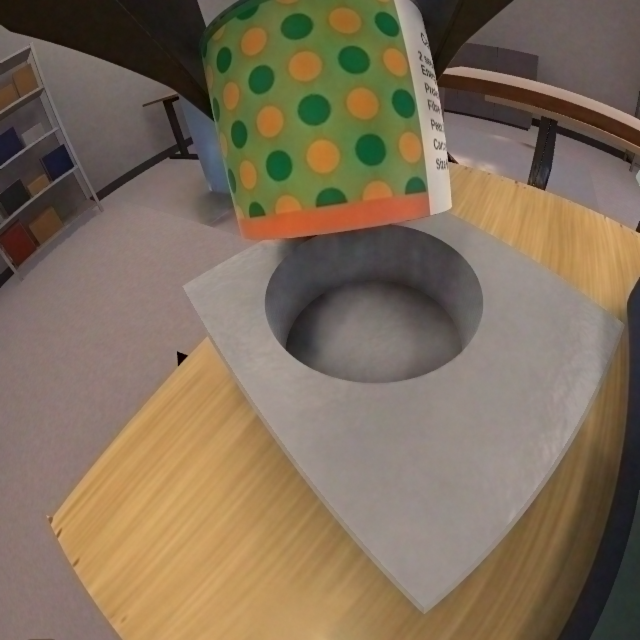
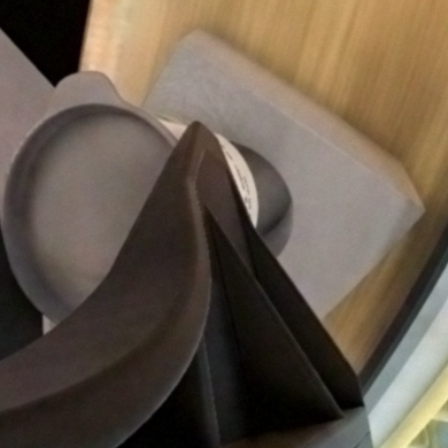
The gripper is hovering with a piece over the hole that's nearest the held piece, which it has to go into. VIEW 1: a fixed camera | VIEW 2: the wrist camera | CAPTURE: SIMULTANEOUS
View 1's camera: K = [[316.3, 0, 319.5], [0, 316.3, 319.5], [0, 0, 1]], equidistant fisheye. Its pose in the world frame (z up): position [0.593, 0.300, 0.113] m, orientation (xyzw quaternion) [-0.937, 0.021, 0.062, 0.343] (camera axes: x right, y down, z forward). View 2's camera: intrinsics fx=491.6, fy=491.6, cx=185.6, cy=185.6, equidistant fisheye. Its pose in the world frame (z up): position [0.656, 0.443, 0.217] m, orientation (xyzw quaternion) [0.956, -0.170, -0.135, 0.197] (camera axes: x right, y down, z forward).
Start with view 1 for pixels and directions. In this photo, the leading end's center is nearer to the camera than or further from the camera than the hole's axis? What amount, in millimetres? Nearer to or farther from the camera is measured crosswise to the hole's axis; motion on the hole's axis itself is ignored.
14 mm further
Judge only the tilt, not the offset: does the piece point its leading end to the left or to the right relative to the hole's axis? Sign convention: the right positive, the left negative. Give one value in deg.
+5
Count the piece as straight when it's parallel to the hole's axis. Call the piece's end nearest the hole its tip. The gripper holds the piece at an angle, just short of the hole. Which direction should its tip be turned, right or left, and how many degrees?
Left, 5 degrees
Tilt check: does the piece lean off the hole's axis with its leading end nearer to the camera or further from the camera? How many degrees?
25° nearer
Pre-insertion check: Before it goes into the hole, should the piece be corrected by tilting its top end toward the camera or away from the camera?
Its top end should be tilted 25° toward the camera.
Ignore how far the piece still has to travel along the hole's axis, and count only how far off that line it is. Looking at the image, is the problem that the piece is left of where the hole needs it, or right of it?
It's left of it.
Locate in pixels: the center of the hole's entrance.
(373, 284)
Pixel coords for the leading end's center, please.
(345, 215)
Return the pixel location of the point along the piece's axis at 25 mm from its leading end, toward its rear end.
(331, 130)
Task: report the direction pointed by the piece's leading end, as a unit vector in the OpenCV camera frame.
[0.17, 0.90, 0.41]
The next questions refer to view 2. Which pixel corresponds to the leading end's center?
(176, 206)
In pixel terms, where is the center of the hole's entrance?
(212, 215)
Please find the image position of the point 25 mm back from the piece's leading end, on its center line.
(143, 212)
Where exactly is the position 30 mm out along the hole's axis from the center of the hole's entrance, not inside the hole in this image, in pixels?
(199, 257)
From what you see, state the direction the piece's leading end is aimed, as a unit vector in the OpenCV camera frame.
[0.38, -0.04, 0.92]
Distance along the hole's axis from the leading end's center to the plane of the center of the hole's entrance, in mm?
15 mm
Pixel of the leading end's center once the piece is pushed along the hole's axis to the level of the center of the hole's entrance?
(184, 188)
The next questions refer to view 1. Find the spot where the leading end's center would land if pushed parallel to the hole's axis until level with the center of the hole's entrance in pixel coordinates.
(349, 255)
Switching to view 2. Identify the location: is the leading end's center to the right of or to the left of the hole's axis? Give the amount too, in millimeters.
14 mm left
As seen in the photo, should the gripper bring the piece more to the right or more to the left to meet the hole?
It should bring it more to the right.
